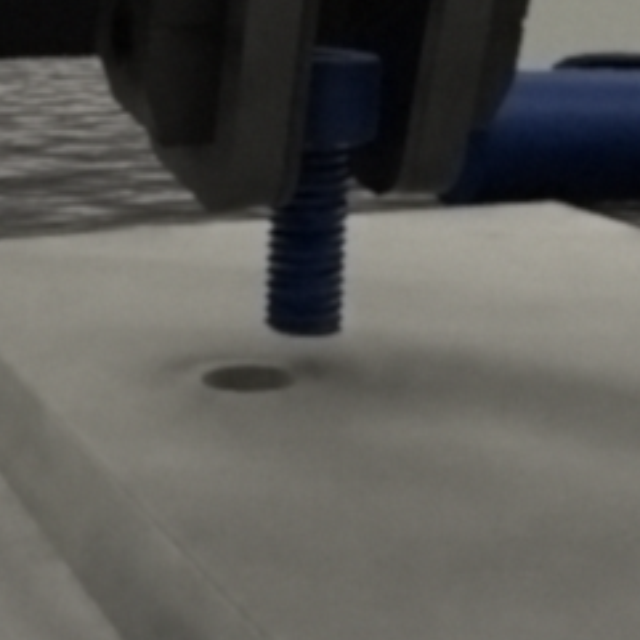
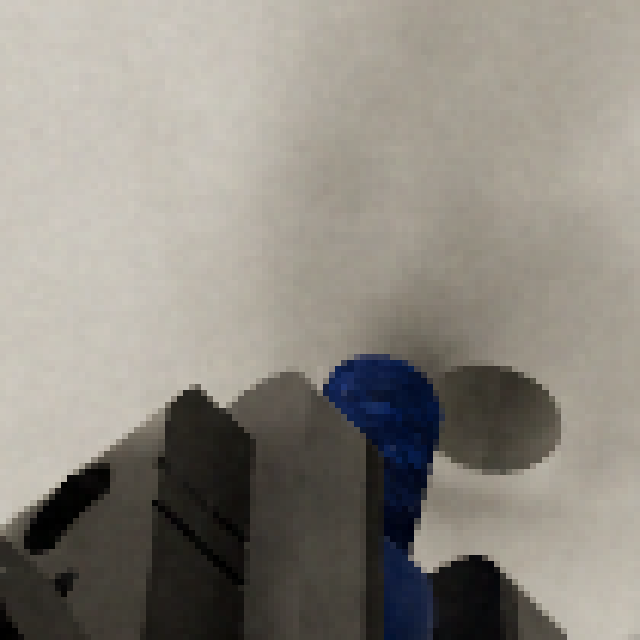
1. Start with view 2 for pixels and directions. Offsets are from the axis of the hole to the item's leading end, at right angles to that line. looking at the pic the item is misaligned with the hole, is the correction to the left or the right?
to the right

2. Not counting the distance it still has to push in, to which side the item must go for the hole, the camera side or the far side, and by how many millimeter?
To the far side, 2.4 mm.

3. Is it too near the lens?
Yes
